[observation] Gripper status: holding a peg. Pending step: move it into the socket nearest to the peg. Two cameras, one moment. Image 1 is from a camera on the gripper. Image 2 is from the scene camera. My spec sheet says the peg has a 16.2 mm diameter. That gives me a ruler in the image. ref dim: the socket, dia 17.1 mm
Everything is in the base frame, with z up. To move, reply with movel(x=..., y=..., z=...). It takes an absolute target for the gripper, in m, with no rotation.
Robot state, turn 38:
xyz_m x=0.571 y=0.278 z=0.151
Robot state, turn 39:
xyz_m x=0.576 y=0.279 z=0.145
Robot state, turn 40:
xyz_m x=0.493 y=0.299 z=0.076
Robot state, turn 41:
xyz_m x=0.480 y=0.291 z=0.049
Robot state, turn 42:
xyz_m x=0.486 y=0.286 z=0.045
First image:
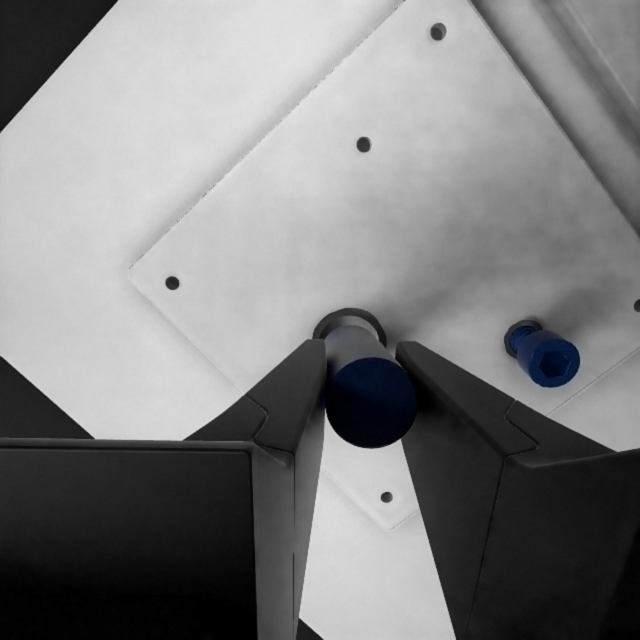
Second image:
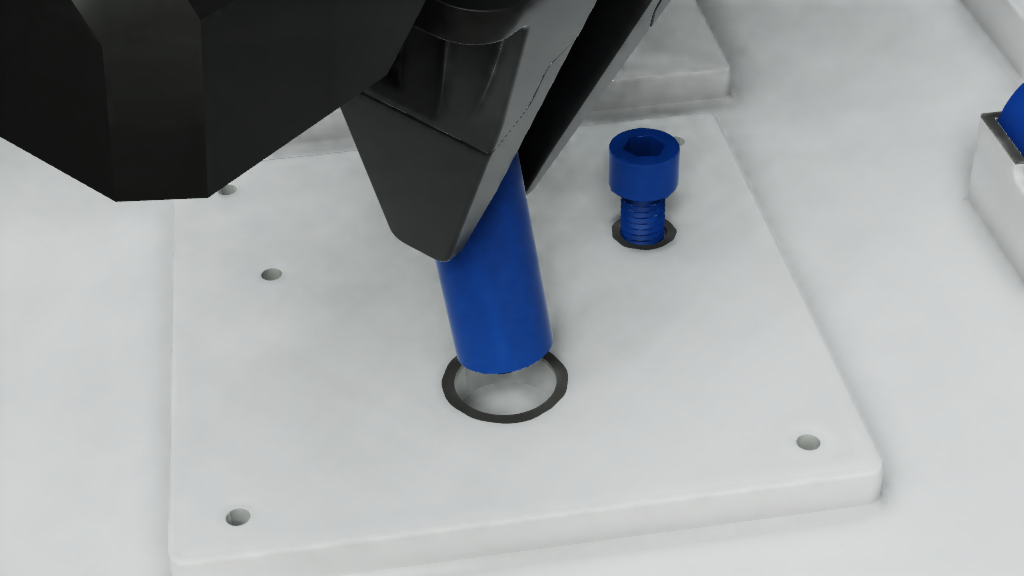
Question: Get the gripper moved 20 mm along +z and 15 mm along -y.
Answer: movel(x=0.486, y=0.271, z=0.065)
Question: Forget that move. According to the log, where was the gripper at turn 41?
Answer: x=0.480 y=0.291 z=0.049
